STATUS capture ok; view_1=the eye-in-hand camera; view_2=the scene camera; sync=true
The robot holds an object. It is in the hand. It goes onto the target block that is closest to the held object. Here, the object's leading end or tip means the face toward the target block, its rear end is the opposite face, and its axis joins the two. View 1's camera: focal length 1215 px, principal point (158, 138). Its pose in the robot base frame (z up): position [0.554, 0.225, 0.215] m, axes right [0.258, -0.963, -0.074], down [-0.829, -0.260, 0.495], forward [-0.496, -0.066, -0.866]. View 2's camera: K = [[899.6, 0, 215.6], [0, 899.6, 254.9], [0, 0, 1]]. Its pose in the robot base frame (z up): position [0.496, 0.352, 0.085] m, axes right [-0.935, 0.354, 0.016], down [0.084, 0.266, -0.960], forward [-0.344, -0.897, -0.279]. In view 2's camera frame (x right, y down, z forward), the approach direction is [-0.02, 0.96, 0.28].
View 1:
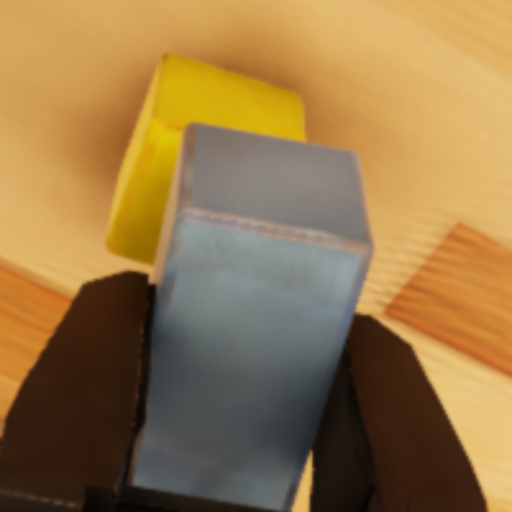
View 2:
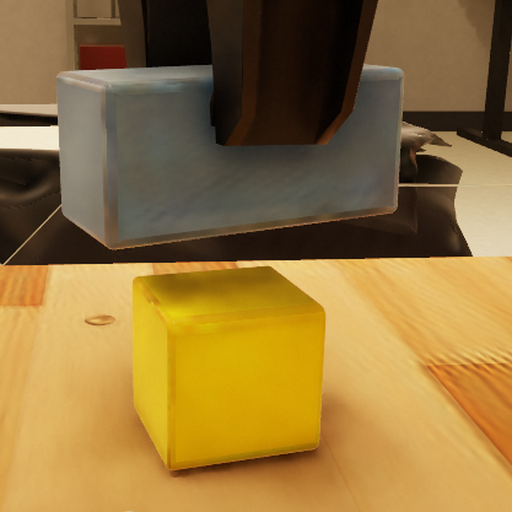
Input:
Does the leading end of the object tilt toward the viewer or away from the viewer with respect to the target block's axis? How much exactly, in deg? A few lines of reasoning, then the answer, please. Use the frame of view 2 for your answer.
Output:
If it were straight, the object would be seen about 76° from end-on
It's seen about 76° from end-on
Its rear end leans 76 - 76 = 0°
=> 0°
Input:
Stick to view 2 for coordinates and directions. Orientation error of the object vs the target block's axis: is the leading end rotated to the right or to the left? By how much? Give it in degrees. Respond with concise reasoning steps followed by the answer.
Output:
Leading end at (230, 215)
10 mm back along its center line: (230, 165)
If it were straight, that would be at (231, 165)
The difference has a component of 1.3 px to the left
At about 5.14 px/mm, that's 1.3 / 5.14 = 0.3 mm
Its rear end leans asin(0.3 / 10) = 2° that way, so its leading end points to the right
=> Right, 2°
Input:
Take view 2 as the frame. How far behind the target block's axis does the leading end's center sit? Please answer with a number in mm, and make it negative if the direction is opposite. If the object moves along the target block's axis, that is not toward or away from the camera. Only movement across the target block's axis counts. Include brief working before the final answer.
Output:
View 2: leading end at (230, 215), target block at (224, 289)
View 1: leading end at (235, 282), target block at (202, 213)
Let g be the gap along the axis, d the offset away from view 2's camera, and s the offset to the right in view 2
s ≈ 0.8 mm
In view 2 it looks 14.6 mm out along the axis: 0.95 g + 0.31 d = 14.6
In view 1 it looks 6.6 mm across the axis (right is positive): 0.83 d - 0.56 s = 6.6
Solving: g = 12.6 mm, d = 8.5 mm
=> +8.5
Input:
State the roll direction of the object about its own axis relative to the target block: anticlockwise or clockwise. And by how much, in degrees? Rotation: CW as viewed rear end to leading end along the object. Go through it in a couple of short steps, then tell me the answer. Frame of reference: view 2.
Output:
Across its leading end, its midline runs from (82, 233) to (358, 200)
Matched to the target block, that would run from (77, 228) to (368, 204)
So it's rolled about 8° anticlockwise
=> Anticlockwise, 8°
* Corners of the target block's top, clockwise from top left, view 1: (152, 119), (309, 170), (249, 300), (102, 254)
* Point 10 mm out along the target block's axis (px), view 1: (200, 245)
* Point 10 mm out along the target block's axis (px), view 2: (225, 239)
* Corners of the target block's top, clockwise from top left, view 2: (129, 273), (271, 262), (329, 307), (166, 322)
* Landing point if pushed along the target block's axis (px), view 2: (229, 276)
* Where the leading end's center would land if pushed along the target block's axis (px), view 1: (236, 241)
